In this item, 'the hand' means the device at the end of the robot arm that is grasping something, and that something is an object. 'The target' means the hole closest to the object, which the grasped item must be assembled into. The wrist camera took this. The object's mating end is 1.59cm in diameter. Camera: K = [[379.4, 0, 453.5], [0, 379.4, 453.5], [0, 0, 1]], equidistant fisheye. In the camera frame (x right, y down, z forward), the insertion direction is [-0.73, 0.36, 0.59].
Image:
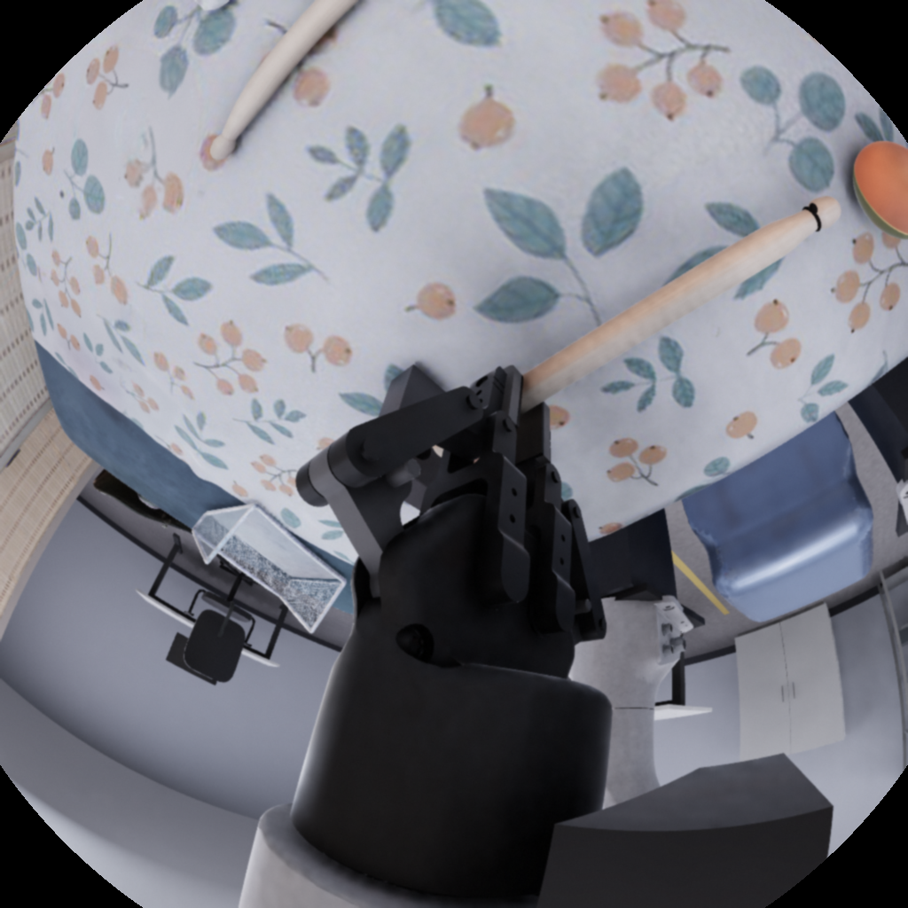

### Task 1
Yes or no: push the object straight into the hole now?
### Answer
No. Tilt the object's rear end 4 degrees toward the bottom of the picture and 6 degrees to the near side, pivoting on its leading end. Move the object 6 mm toward the top of the picture and 4 mm to the far side. Then slide it straight in.
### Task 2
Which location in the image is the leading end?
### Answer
[437, 448]
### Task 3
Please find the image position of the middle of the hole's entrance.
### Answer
[419, 445]
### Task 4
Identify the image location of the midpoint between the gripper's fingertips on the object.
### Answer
[512, 403]
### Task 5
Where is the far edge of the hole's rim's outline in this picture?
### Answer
[428, 440]
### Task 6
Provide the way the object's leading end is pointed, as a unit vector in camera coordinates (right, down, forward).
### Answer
[-0.74, 0.45, 0.49]
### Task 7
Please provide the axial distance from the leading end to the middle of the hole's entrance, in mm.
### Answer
13
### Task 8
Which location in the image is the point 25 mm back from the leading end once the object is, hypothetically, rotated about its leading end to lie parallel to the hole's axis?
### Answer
[474, 428]
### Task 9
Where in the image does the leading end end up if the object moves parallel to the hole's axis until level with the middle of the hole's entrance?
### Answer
[420, 457]
